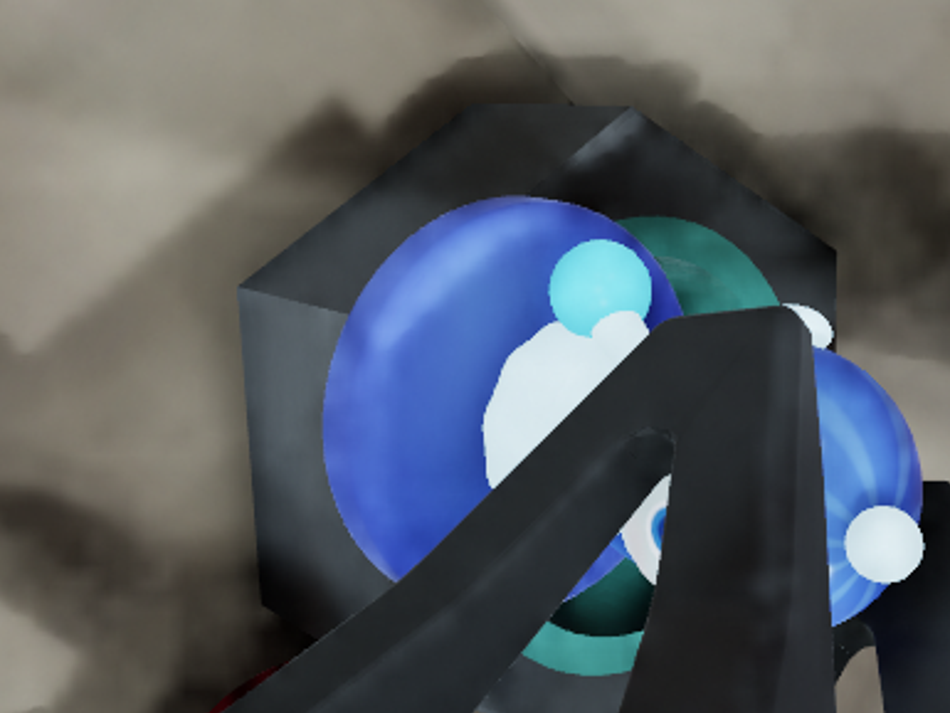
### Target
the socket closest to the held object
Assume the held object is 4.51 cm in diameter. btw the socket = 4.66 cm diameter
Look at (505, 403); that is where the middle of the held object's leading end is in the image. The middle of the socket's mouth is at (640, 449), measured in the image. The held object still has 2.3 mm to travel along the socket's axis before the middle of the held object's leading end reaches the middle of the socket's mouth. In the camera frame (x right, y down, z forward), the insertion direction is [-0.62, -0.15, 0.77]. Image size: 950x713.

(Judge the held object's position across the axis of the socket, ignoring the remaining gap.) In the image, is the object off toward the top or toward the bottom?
Top
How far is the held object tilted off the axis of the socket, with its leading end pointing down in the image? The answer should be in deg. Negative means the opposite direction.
-1
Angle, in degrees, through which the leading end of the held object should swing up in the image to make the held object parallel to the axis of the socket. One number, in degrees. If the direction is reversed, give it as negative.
-1
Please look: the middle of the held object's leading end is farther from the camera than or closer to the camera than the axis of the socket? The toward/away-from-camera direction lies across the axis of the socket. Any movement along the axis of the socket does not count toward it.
closer
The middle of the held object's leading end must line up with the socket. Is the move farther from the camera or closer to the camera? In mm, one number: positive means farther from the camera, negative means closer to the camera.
+23.4
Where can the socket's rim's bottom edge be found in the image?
(585, 635)
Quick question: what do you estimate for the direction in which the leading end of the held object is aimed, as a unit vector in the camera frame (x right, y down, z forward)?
[-0.61, -0.16, 0.77]
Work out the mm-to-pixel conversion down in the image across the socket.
8.3
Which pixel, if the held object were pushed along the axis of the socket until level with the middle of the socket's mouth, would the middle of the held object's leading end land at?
(492, 399)
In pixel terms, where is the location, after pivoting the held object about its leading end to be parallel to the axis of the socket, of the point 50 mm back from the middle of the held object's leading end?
(858, 507)
